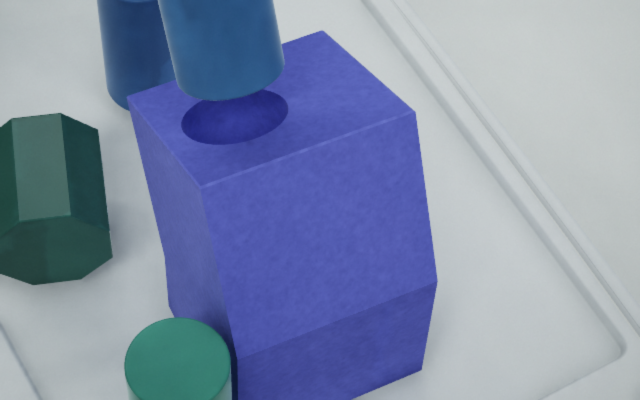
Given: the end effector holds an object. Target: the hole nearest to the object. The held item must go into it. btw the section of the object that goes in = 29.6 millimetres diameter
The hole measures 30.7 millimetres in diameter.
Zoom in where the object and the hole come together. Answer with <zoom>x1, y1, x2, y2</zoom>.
<zoom>100, 10, 360, 270</zoom>
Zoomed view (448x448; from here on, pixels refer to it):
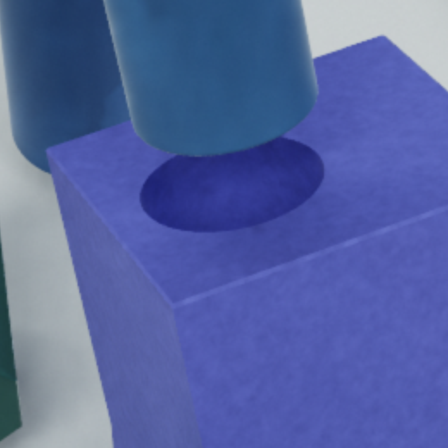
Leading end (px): (225, 108)
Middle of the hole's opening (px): (232, 182)
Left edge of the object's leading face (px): (133, 127)
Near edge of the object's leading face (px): (235, 154)
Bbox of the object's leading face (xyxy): [133, 60, 318, 158]
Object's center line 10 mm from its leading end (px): (213, 52)
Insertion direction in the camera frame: [0.14, 0.83, 0.54]
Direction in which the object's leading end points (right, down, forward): [0.15, 0.82, 0.56]
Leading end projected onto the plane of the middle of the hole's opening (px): (247, 219)

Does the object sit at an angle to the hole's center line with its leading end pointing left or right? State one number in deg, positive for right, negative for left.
1

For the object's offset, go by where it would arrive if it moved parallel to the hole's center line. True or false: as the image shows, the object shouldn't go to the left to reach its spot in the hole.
False

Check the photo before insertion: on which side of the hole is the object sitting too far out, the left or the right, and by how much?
The right, 1.3 mm

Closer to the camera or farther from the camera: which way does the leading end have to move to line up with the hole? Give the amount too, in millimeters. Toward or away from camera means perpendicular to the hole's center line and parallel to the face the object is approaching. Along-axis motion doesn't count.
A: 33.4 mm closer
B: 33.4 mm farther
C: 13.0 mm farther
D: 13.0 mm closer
C
